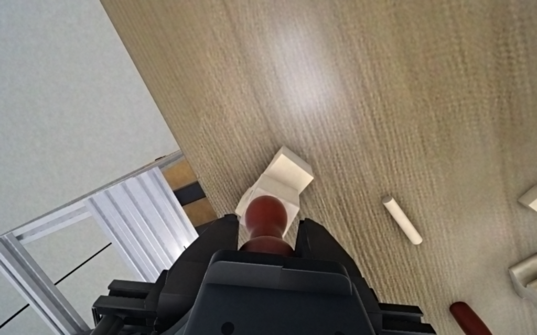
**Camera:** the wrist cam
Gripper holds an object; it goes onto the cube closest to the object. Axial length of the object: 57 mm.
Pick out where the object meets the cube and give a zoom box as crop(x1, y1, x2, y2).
crop(190, 120, 320, 250)
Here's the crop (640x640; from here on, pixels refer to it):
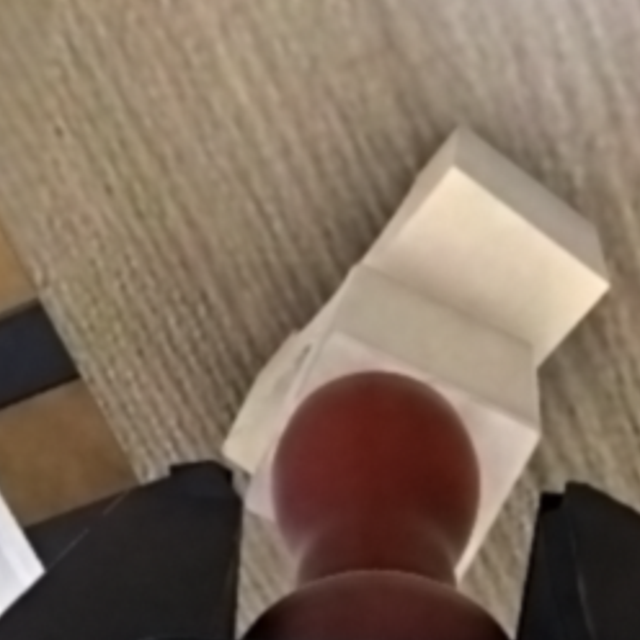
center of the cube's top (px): (389, 474)
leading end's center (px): (375, 455)
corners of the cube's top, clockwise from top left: (328, 330), (549, 436), (446, 608), (237, 510)
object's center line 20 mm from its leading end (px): (375, 547)
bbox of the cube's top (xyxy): [237, 330, 549, 608]
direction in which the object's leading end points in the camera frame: [-0.01, -0.31, 0.95]
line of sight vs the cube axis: 30°

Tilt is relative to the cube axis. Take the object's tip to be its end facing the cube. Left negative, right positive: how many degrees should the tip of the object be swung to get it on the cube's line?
6°

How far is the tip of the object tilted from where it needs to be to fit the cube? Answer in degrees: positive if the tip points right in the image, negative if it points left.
-6°

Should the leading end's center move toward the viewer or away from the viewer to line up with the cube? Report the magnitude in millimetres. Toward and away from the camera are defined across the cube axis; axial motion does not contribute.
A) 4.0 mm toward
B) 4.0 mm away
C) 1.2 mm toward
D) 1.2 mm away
B

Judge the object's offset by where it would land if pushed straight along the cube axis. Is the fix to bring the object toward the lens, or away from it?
Away from the lens, 4.0 mm.
